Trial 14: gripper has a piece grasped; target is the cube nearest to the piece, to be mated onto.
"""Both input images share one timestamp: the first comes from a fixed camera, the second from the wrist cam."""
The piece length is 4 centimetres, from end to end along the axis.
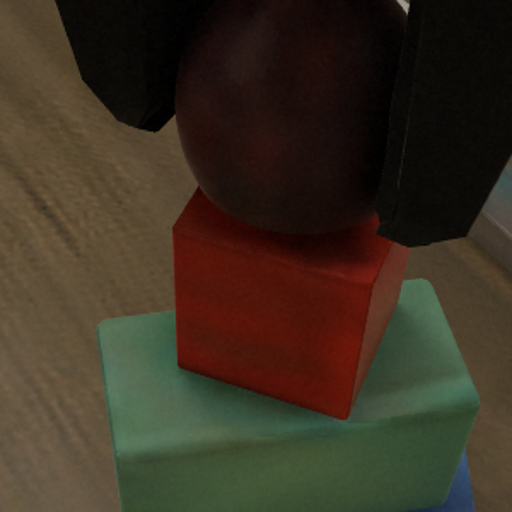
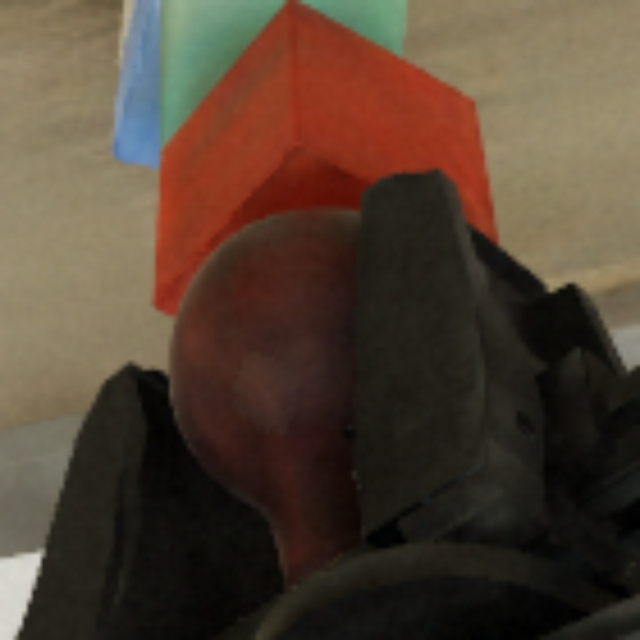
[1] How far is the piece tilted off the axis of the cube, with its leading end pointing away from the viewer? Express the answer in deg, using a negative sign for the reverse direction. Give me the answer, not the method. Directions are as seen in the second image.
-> 0

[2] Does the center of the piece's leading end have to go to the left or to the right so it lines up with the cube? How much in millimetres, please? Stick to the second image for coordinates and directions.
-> 0 mm

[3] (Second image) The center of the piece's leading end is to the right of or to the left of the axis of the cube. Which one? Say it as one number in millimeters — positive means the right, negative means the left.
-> 0

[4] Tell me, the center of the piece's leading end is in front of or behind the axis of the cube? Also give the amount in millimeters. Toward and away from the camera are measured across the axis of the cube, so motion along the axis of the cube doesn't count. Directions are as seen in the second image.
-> in front, 2 mm

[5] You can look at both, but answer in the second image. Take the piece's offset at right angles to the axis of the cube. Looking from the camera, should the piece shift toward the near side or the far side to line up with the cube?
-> Far side
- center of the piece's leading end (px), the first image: (296, 164)
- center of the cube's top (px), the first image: (304, 193)
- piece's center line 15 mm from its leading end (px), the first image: (306, 64)
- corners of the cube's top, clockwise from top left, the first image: (240, 113), (430, 157), (380, 287), (168, 231)
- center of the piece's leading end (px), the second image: (320, 305)
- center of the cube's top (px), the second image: (322, 283)
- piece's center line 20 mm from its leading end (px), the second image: (325, 441)
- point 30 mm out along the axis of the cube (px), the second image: (332, 485)
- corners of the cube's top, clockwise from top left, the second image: (288, 140), (505, 253), (353, 409), (145, 314)
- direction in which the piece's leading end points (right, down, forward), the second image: [-0.05, -0.70, 0.71]
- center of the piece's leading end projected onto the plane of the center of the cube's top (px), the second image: (318, 272)
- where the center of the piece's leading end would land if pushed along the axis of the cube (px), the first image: (293, 197)

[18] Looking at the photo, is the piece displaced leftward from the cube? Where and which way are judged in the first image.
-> Yes

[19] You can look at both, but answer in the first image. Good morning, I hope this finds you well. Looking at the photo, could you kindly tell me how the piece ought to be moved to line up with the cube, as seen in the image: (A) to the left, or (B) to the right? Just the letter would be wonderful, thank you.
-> B
